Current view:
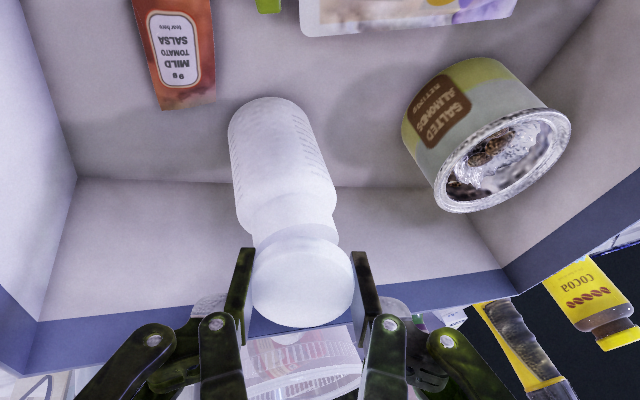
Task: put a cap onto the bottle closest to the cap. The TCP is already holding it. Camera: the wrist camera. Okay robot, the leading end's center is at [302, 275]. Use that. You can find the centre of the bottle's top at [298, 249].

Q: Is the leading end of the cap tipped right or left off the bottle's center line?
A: Right
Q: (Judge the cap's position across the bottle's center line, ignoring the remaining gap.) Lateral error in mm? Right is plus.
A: -1 mm
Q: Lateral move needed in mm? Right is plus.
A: 1 mm
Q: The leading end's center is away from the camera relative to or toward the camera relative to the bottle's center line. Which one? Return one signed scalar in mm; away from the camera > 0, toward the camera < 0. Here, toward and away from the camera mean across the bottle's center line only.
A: 5
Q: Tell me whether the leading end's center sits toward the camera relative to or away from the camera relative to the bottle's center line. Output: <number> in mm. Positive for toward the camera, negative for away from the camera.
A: -5
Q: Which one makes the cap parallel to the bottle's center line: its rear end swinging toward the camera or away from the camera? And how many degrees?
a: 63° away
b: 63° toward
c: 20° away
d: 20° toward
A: c
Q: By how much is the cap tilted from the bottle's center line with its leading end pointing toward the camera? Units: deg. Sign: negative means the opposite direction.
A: -20
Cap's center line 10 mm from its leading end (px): [302, 291]
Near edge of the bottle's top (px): [292, 225]
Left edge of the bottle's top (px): [256, 260]
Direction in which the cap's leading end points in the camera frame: [-0.04, -0.52, 0.85]
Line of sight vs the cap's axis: 45°
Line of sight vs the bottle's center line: 60°
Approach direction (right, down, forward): [-0.25, -0.75, 0.61]
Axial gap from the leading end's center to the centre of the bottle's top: 11 mm
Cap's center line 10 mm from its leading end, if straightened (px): [307, 295]
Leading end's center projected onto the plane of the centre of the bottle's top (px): [297, 254]
